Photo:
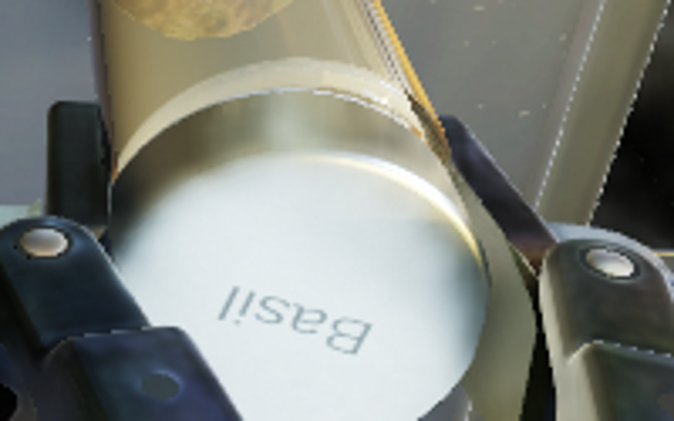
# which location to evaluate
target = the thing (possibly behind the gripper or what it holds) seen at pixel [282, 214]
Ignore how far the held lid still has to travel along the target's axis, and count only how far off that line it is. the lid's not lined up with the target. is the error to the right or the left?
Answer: to the left
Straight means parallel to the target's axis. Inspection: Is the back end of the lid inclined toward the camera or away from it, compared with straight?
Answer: The back end is inclined 5.9° toward the camera.
